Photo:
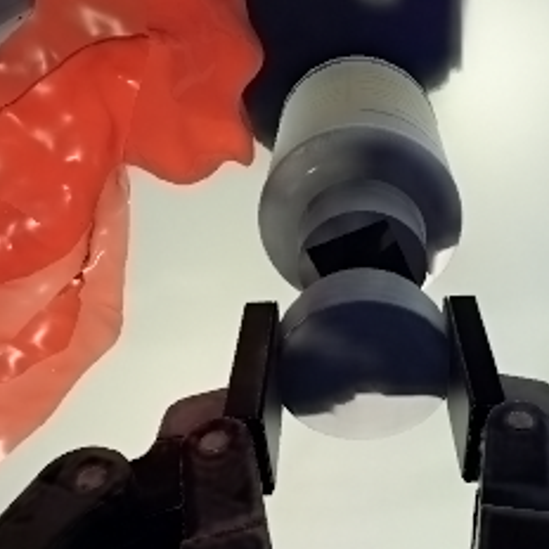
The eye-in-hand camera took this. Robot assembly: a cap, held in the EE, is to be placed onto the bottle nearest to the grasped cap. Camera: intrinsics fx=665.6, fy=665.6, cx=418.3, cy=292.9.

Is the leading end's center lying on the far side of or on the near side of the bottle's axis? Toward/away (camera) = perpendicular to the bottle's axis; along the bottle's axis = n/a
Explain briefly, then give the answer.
Leading end at (363, 333), bottle at (363, 268)
Gap along the axis ≈ 13.2 mm
Pushed straight on, it lands at (362, 301)
Its miss has a component of 33.3 px to the far side
Scale that way ≈ 3.34 px/mm
Offset = 33.3 / 3.34 = 10.0 mm
Answer: far side
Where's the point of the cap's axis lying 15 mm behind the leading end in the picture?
(364, 374)
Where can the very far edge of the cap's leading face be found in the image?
(364, 391)
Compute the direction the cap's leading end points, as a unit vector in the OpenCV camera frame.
[-0.09, -0.55, 0.83]
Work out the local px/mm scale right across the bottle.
4.1
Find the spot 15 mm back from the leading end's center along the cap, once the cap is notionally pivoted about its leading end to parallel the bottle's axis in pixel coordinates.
(364, 375)
